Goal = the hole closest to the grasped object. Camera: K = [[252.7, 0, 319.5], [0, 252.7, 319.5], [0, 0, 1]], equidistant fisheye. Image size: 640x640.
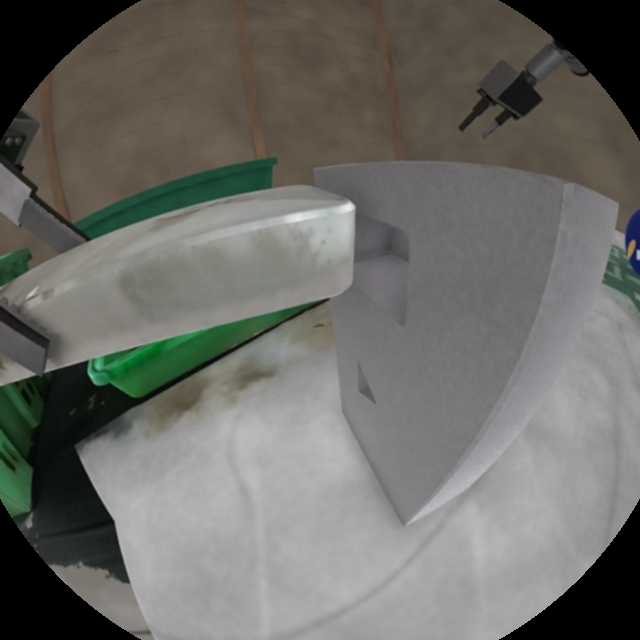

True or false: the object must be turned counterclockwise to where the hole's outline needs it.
True

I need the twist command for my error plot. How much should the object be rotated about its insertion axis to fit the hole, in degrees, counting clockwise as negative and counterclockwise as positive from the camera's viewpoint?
6°

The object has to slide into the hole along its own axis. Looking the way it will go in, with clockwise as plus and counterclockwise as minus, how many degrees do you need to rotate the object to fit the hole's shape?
-6°

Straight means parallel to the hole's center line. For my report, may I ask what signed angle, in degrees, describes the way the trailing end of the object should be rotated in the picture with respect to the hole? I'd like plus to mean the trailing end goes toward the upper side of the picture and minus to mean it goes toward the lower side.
-3°

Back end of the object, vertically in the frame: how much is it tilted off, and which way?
3°, up

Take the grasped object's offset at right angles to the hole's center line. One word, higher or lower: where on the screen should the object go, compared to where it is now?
lower

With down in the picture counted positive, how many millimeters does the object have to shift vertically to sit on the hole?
11 mm

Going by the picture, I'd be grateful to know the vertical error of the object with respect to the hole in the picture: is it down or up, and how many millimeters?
Up, 11 mm

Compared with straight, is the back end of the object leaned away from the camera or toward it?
Toward the camera

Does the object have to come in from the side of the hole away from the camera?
Yes

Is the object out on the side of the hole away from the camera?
Yes

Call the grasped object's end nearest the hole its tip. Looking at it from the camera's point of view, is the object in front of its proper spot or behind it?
behind
